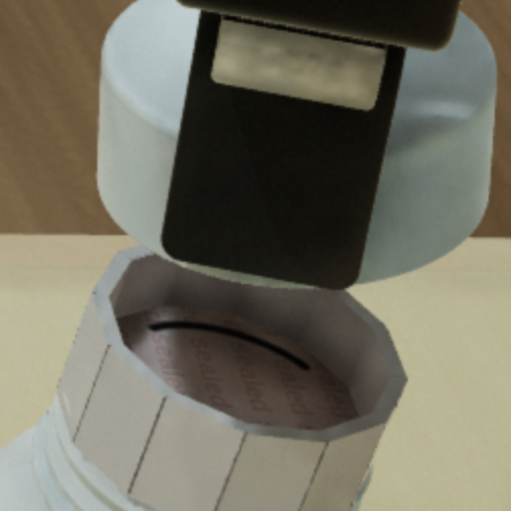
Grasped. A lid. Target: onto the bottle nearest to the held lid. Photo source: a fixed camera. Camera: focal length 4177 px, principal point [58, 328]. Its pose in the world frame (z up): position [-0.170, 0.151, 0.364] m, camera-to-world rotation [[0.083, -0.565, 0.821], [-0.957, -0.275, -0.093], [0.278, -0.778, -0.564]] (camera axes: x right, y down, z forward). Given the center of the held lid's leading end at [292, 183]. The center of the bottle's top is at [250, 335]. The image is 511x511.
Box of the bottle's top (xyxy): [92, 234, 407, 441]
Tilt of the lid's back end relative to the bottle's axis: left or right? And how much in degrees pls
Left, 15°
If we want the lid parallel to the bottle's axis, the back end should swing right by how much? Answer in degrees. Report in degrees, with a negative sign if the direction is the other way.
15
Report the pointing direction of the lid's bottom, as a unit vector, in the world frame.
[-0.02, -0.27, -0.96]
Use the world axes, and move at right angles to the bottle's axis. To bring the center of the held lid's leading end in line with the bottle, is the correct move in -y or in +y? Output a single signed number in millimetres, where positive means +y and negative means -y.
-2.0
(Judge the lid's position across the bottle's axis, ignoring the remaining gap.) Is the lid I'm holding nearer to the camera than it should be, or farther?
It's nearer than it should be.
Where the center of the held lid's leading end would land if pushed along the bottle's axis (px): [234, 333]
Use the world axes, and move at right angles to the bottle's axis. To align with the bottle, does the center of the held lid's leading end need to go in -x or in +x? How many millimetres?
+x, 0.5 mm
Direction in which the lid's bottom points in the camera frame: [-0.01, 0.83, 0.55]
